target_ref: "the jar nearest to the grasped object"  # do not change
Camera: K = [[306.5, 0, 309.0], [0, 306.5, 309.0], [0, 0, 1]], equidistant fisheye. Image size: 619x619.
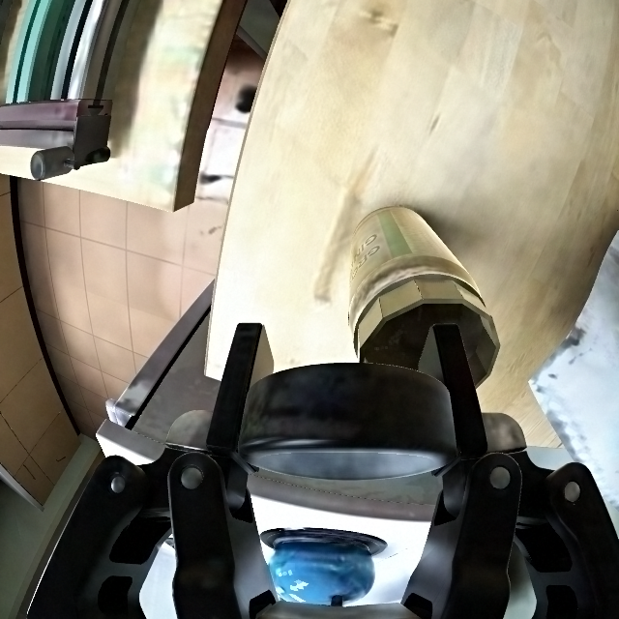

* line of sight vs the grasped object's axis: 69°
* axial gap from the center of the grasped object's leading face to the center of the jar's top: 15.6 mm

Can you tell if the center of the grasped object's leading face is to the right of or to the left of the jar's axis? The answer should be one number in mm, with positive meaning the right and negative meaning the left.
-23.2

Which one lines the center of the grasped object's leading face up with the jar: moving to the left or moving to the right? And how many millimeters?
23.2 mm right
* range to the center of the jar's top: 9.0 cm
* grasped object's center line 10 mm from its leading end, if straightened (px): [347, 440]
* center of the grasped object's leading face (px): [348, 407]
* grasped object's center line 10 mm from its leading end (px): [347, 447]
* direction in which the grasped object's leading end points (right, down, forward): [0.07, -0.77, 0.63]
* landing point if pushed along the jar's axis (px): [348, 365]

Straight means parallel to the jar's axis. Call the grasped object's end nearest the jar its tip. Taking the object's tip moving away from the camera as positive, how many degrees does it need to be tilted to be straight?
20°

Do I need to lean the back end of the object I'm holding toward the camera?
Yes.

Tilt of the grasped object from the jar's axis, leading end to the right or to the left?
right

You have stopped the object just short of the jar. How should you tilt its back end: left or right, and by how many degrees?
Right, 4°
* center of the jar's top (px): [431, 363]
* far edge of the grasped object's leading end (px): [364, 434]
